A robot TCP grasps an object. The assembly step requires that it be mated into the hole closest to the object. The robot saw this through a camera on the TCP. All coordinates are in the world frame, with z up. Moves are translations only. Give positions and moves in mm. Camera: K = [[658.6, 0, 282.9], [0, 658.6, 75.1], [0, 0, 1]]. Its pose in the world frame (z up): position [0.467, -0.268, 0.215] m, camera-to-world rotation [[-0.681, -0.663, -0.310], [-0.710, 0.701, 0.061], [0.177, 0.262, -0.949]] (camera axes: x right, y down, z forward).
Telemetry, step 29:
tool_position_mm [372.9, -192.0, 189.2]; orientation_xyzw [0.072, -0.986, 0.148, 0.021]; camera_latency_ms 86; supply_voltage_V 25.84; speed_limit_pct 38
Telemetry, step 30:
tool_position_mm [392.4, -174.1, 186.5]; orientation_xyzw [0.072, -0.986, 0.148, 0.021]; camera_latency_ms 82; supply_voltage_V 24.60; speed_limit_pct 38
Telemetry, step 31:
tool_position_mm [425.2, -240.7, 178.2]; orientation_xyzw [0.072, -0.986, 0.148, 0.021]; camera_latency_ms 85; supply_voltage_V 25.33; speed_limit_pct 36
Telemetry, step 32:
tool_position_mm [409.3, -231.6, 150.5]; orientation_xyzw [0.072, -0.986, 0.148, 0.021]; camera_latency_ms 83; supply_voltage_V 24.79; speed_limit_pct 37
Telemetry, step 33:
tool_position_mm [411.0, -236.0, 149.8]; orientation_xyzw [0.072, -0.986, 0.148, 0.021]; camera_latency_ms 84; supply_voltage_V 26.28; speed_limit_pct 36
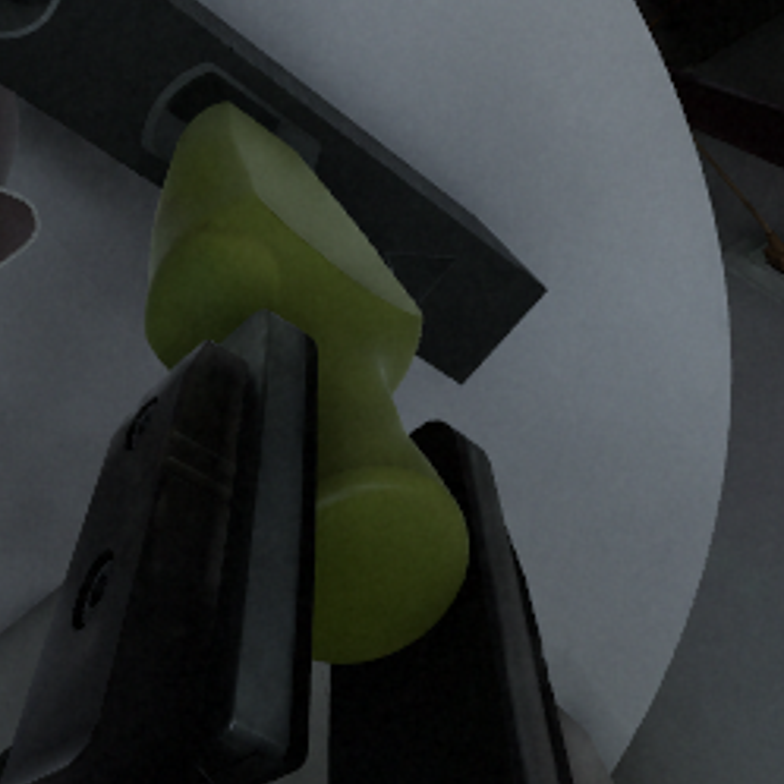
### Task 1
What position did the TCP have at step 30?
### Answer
[392.4, -174.1, 186.5]

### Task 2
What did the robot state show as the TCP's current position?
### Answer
[411.0, -236.0, 149.8]

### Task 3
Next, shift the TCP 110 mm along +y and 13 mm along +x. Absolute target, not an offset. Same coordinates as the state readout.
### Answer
[424.0, -126.0, 149.8]
